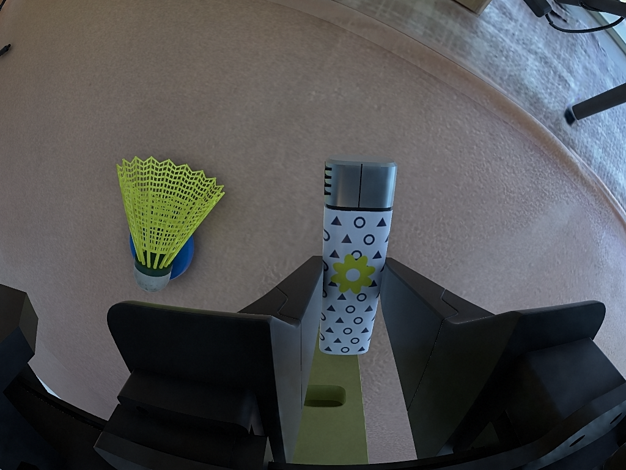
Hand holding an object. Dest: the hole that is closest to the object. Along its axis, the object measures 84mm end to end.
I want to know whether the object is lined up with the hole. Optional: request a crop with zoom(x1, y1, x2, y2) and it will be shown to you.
zoom(140, 150, 450, 460)
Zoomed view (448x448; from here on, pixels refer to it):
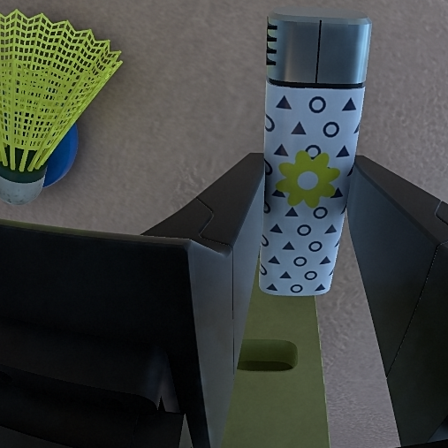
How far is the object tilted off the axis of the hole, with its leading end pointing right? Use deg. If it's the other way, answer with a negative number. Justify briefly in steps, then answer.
Leading end at [294, 283]
50 mm back along its center line: [309, 149]
If it were straight, that would be at [307, 149]
The difference has a component of 1.7 px right
At about 4.02 px/mm, that's 1.7 / 4.02 = 0.4 mm
Its tail end leans asin(0.4 / 50) = 0° that way
=> 0
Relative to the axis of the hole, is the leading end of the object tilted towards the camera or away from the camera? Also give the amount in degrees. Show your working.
If it were straight, the object would be seen about 41° from end-on
It's seen about 41° from end-on
Its tail end leans 41 - 41 = 0°
=> 0°
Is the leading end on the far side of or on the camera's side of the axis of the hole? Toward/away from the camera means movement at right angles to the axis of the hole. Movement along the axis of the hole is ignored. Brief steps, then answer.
Leading end at [294, 283], hole at [262, 354]
Gap along the axis ≈ 25.4 mm
Pushed straight in, it lands at [288, 327]
Its miss has a component of 29.1 px away from the camera
Scale that way ≈ 2.3 px/mm
Offset = 29.1 / 2.3 = 12.7 mm
=> Far side
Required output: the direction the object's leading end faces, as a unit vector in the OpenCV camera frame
[-0.01, 0.89, 0.46]
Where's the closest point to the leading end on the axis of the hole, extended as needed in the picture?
[265, 312]
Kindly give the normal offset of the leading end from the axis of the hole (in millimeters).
15.1
